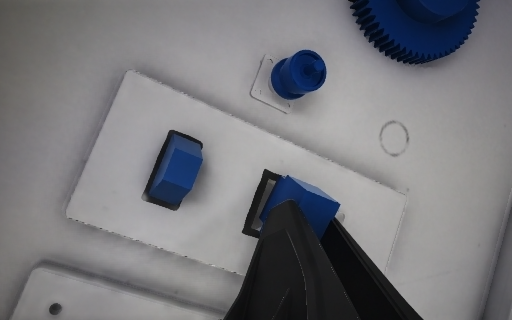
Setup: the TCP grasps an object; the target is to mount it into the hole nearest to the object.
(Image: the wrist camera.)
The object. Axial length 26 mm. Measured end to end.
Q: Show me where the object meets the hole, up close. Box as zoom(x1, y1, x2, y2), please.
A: zoom(190, 150, 320, 280)
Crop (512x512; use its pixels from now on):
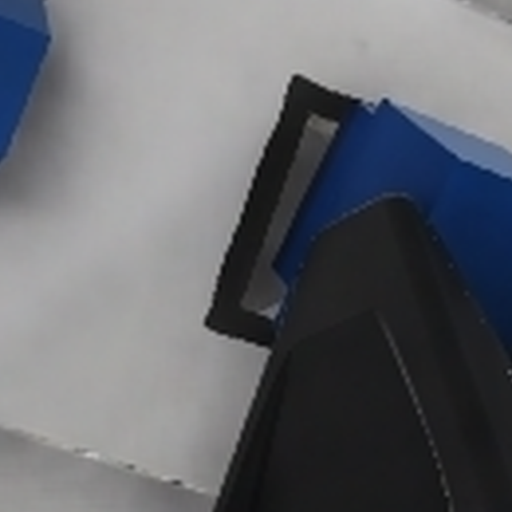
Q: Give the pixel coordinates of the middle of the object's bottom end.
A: [349, 196]
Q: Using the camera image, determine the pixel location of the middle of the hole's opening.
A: [324, 227]
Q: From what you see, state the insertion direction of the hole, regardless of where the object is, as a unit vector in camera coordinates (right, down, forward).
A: [-0.35, 0.03, 0.94]
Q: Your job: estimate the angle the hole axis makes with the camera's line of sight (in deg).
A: 23
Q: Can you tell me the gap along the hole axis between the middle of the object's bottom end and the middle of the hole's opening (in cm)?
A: 0.28
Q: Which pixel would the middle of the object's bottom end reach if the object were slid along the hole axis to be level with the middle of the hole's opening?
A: [337, 195]
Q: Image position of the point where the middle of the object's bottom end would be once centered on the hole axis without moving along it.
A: [336, 229]
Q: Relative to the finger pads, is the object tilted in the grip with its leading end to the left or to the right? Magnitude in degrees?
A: Unclear from this view: probably between 32 degrees left and 9 degrees right. A closer look or another angle would help.
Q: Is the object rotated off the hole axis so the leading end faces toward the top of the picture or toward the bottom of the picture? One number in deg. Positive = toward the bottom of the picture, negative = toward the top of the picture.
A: -16
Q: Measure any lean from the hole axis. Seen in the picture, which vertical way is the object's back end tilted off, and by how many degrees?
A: Down, 16°
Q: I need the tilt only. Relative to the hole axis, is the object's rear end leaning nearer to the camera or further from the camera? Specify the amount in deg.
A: 1 degree nearer
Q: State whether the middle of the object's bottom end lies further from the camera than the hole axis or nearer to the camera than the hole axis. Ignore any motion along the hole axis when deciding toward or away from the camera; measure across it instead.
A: further
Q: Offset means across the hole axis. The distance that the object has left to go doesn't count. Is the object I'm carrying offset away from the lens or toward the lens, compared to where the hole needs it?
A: It's offset away from the lens.
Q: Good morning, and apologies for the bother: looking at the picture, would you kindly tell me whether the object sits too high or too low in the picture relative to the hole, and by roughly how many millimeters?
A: Too high, by 3.0 mm
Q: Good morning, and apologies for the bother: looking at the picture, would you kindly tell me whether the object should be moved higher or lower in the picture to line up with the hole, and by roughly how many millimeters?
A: Lower, by 3.0 mm
